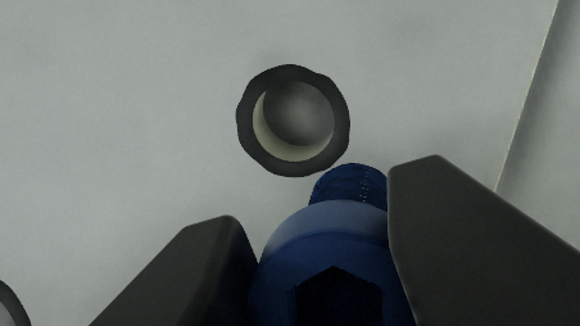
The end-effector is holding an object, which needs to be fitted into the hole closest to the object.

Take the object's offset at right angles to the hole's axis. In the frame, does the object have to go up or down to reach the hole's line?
It has to go up in the frame.
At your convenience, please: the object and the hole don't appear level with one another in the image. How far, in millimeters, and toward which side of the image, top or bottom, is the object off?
Toward the bottom, 3.9 mm
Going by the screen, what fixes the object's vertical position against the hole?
Bring it higher
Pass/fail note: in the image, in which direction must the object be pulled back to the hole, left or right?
Left
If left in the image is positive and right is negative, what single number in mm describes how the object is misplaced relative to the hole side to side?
-7.8 mm
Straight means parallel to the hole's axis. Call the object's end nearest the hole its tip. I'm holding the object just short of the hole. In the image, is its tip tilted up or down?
Up
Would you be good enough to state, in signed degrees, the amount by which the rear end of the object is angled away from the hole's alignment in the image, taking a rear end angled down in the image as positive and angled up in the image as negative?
+2°
